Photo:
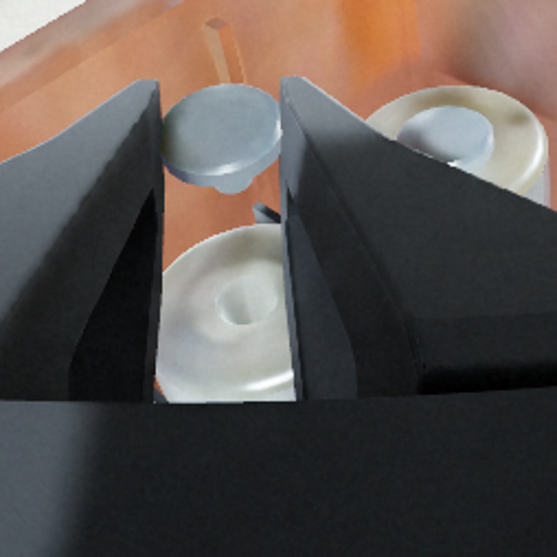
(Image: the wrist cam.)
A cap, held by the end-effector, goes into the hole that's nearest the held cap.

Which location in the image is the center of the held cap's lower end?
(233, 178)

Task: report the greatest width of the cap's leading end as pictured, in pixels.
42

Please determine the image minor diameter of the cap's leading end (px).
30

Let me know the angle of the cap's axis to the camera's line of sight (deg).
45

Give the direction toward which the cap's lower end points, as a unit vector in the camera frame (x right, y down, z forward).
[0.17, 0.74, 0.65]

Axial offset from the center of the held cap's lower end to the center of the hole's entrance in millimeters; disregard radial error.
25.6 mm

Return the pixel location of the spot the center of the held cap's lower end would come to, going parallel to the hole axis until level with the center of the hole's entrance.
(272, 311)

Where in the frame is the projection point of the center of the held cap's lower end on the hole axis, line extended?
(204, 168)

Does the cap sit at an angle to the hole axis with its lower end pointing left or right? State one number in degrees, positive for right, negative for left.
-1

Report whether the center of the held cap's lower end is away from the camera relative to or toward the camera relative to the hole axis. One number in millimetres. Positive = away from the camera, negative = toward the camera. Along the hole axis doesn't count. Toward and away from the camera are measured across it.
-3.7

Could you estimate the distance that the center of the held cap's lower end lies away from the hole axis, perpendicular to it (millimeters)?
4.8
